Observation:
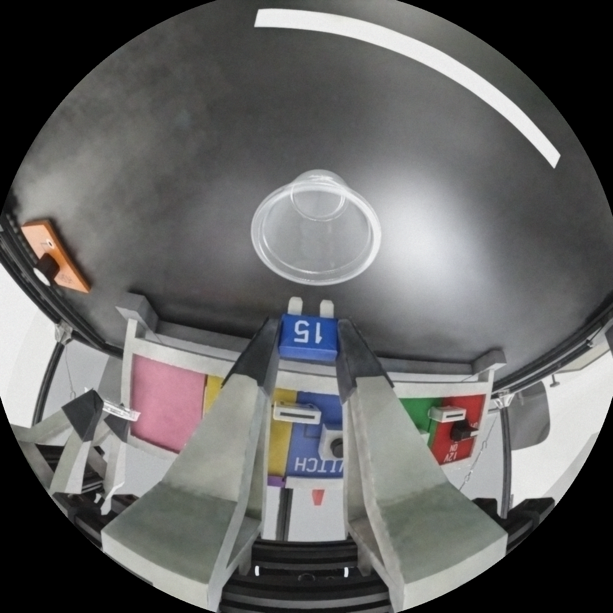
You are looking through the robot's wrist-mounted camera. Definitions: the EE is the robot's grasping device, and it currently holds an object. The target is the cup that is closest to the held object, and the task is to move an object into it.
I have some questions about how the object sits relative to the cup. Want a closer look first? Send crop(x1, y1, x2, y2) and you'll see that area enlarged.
crop(190, 160, 440, 410)
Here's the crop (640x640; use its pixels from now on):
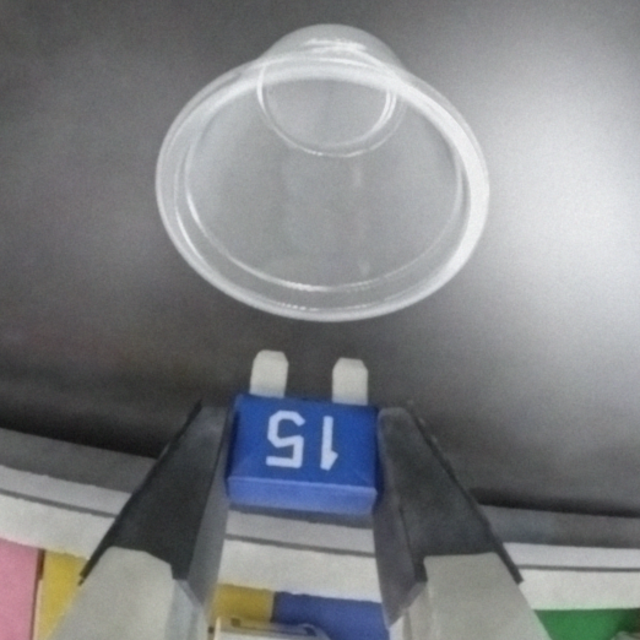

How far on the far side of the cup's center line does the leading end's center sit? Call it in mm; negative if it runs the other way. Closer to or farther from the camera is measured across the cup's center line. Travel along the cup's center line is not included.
23.3

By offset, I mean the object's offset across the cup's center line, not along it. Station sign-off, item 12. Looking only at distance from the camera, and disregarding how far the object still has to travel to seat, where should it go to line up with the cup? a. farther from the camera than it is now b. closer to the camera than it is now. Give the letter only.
b

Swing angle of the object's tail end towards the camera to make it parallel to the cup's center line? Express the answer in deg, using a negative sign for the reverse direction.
0

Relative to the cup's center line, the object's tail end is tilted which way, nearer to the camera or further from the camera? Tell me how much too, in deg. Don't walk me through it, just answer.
0 degrees

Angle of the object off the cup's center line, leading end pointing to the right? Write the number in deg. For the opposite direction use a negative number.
0

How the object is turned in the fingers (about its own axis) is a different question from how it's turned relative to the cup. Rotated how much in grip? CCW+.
-3°

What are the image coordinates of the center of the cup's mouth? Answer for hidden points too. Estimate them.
[320, 213]

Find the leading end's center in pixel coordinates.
[311, 355]

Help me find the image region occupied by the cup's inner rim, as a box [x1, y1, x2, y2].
[177, 80, 466, 310]

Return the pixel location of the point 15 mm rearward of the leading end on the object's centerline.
[305, 441]

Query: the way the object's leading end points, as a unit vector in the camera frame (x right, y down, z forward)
[0.08, -0.81, 0.58]

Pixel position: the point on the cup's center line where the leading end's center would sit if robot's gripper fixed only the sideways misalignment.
[318, 239]

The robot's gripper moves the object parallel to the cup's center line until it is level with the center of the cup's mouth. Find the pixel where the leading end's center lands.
[313, 329]
